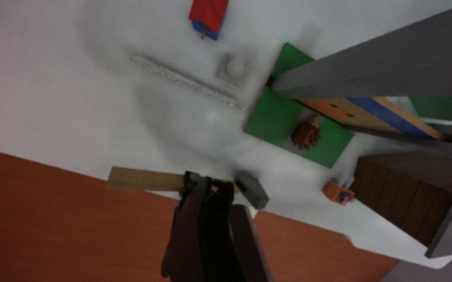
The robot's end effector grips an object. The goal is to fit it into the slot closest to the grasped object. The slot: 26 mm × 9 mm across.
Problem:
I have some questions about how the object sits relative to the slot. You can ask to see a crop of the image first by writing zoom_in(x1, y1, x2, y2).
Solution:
zoom_in(200, 140, 300, 240)
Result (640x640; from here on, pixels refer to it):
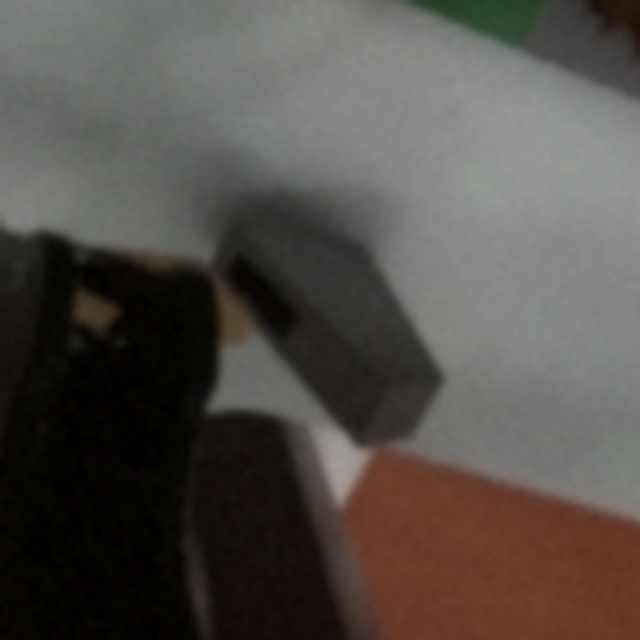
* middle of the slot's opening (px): (260, 294)
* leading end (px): (220, 300)
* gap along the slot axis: 21.8 mm
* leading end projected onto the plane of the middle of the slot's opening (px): (281, 296)

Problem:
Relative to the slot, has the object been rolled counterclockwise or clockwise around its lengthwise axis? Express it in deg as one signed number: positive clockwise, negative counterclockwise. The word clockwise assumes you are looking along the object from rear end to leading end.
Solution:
-1.1

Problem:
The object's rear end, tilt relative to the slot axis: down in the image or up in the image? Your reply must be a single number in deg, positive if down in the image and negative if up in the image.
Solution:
-5.7

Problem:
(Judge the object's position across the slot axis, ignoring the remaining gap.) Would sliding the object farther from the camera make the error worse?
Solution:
No

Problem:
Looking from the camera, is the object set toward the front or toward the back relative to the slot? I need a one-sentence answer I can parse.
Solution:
It is set toward the front.

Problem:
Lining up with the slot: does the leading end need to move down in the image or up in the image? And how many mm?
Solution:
0.9 mm up
